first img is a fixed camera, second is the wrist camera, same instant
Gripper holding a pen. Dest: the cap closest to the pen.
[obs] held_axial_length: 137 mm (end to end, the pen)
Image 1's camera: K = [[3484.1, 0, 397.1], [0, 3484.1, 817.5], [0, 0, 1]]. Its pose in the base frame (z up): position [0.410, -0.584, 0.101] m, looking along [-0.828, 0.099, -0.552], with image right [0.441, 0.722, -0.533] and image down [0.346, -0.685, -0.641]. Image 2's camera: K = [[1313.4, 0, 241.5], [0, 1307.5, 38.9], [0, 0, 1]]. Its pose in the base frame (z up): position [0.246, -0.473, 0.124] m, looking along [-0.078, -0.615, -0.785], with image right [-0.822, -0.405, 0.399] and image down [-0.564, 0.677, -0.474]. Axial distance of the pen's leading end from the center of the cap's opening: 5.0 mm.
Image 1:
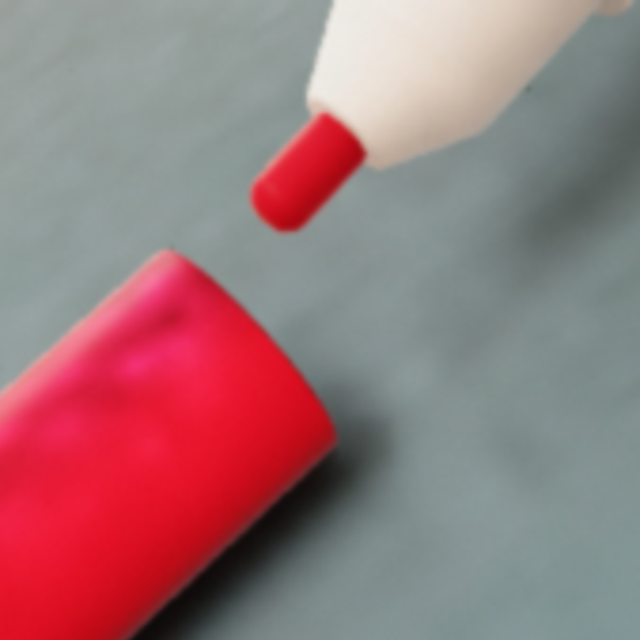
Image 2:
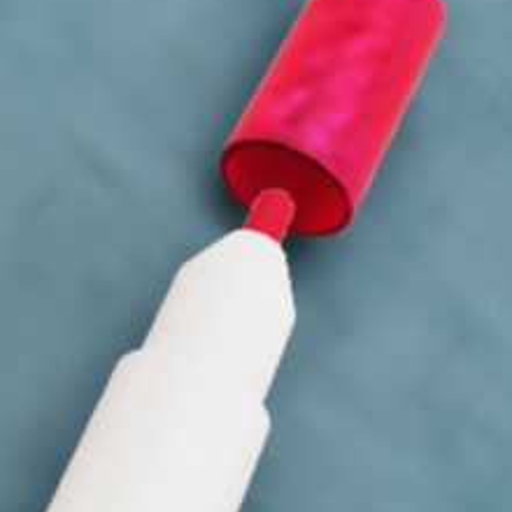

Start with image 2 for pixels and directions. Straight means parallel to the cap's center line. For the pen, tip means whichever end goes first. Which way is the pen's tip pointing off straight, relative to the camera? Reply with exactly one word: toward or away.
away

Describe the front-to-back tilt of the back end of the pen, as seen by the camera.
Leaning toward the camera

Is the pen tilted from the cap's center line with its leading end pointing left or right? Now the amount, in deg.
3° left

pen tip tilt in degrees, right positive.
-3

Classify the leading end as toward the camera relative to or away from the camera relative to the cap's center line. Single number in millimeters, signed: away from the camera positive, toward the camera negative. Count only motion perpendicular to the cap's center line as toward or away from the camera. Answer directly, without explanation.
-6

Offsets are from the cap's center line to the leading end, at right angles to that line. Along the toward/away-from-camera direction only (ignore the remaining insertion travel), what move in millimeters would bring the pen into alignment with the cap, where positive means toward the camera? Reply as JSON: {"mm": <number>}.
{"mm": -6}
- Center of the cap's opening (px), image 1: (251, 346)
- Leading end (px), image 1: (264, 220)
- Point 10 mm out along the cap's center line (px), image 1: (371, 235)
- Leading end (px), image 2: (279, 195)
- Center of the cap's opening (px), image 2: (284, 190)
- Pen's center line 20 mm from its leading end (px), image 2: (208, 360)
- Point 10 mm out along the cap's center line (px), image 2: (246, 263)
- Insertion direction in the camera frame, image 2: [0.41, -0.68, 0.61]
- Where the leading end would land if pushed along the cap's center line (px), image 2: (298, 159)
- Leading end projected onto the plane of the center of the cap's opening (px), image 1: (202, 276)

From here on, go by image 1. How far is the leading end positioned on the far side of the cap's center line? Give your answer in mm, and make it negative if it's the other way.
-4

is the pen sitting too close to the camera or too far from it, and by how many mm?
too close to the camera, 4 mm
